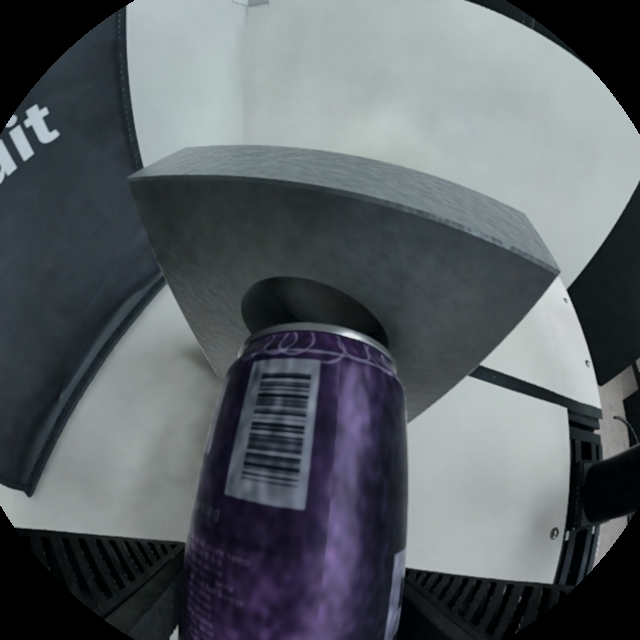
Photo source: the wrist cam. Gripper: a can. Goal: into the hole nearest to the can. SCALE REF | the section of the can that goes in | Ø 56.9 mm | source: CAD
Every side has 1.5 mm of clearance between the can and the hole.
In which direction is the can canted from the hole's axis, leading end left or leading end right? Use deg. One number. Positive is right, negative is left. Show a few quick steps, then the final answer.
Leading end at (316,369)
50 mm back along its center line: (299,524)
If it were straight, that would be at (258,513)
The difference has a component of 40.2 px right
At about 3.65 px/mm, that's 40.2 / 3.65 = 11.0 mm
Its rear end leans asin(11.0 / 50) = 13° that way, so its leading end points left
Answer: -13

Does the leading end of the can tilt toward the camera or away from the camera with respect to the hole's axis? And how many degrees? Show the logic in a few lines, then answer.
If it were straight, the can would be seen about 64° from end-on
It's seen about 61° from end-on
Its rear end leans 64 - 61 = 3° toward the camera, so its leading end points away from the camera
Answer: Away, 3°

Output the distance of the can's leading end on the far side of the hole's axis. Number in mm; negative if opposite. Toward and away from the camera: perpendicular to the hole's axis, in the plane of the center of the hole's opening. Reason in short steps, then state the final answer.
Leading end at (316,369), hole at (310,338)
Gap along the axis ≈ 13.6 mm
Pushed straight in, it lands at (328,338)
Its miss has a component of 6.9 px toward the camera
Scale that way ≈ 1.46 px/mm
Offset = 6.9 / 1.46 = 4.7 mm
Answer: -4.7

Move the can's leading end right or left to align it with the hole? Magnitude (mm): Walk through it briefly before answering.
Leading end at (316,369), hole at (310,338)
Gap along the axis ≈ 13.6 mm
Pushed straight in, it lands at (328,338)
Its miss has a component of 17.0 px right
Scale that way ≈ 2.68 px/mm
Offset = 17.0 / 2.68 = 6.3 mm
Answer: Left, 6.3 mm
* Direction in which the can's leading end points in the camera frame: [0.09, -0.76, 0.64]
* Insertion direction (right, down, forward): [0.32, -0.73, 0.60]
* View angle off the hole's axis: 58°
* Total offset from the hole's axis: 7.9 mm
